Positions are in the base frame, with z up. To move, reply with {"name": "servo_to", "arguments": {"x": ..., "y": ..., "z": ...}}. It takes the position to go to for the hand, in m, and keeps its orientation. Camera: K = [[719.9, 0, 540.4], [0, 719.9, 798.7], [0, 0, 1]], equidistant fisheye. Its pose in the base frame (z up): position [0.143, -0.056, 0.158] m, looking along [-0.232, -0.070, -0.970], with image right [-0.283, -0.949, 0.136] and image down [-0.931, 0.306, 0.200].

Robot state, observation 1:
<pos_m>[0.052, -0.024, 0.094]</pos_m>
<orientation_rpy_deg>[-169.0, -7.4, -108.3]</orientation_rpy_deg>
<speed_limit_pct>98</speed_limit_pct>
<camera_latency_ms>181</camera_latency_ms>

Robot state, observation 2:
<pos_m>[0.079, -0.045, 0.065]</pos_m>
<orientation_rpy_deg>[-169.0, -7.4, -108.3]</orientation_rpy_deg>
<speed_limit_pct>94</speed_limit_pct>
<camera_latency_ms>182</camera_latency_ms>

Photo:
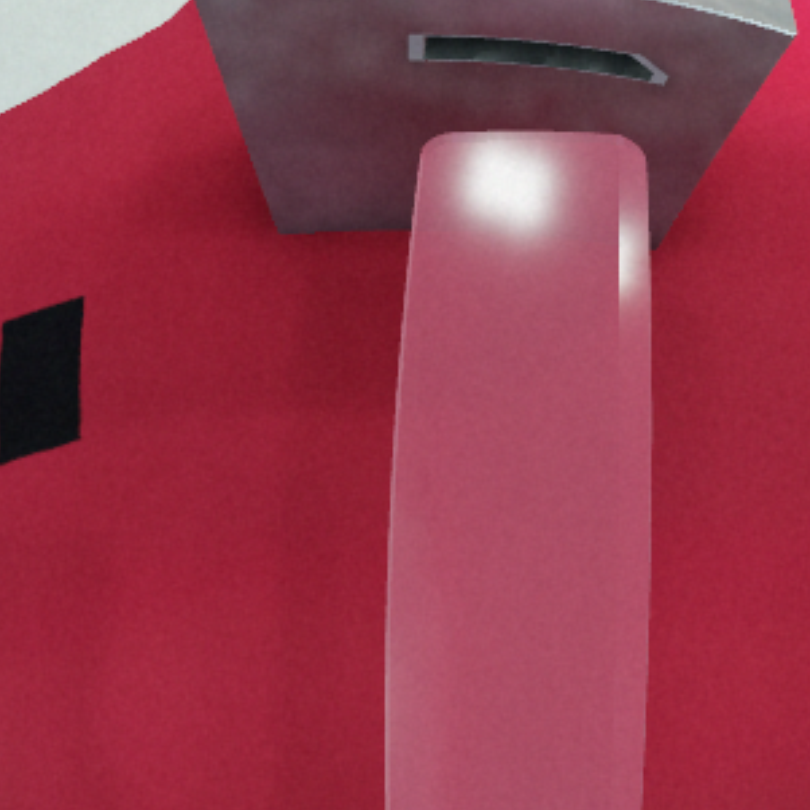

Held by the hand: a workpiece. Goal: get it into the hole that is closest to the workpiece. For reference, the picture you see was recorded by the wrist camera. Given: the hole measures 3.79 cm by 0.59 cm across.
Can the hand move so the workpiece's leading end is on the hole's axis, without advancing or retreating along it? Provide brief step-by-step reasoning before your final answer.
Now at [0.079, -0.045, 0.065]
Move by [0.000, 0.000, 0.003]
x: 0.079 + 0.000 = 0.079
y: -0.045 + 0.000 = -0.045
z: 0.065 + 0.003 = 0.068
Answer: {"name": "servo_to", "arguments": {"x": 0.079, "y": -0.045, "z": 0.068}}

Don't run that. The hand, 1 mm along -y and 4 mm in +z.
{"name": "servo_to", "arguments": {"x": 0.079, "y": -0.046, "z": 0.069}}
